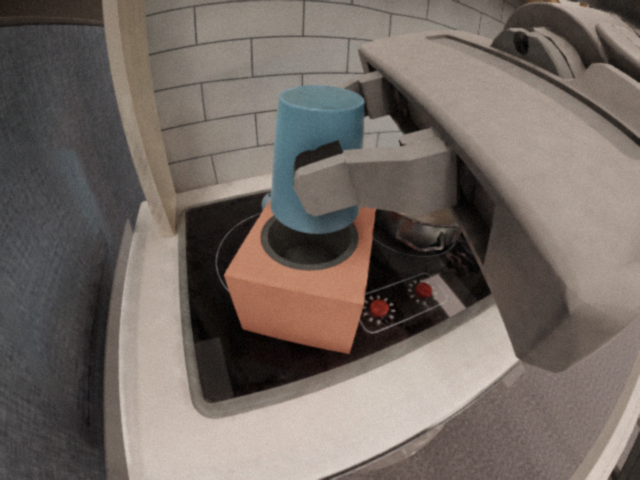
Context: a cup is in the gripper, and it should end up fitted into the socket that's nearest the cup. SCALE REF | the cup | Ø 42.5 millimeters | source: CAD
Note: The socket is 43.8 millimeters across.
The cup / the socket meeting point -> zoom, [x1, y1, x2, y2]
[200, 40, 460, 300]
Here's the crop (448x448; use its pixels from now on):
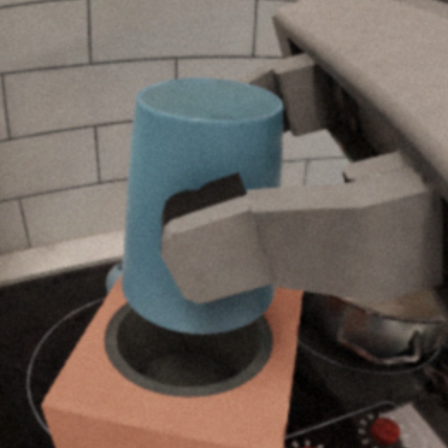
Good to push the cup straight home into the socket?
No. Swing the cup's rear end 5° to the far side, pivoting on its lower end. Shift the cup 2.5 mm left. Then guide it straight in.
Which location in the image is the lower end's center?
(198, 279)
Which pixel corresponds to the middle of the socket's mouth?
(188, 333)
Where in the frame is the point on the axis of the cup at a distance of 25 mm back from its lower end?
(203, 201)
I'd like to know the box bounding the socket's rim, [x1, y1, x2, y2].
[116, 291, 260, 386]
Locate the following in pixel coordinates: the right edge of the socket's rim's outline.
(260, 335)
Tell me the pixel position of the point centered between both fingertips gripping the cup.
(166, 193)
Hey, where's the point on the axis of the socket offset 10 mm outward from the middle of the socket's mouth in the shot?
(189, 307)
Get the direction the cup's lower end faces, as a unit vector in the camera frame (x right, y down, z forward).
[-0.06, 0.68, 0.73]
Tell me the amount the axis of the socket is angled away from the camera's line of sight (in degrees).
49
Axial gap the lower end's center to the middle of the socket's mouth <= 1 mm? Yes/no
no
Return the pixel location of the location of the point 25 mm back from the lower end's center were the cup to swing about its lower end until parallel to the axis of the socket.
(201, 197)
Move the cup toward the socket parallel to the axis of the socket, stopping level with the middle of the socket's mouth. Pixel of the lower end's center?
(196, 334)
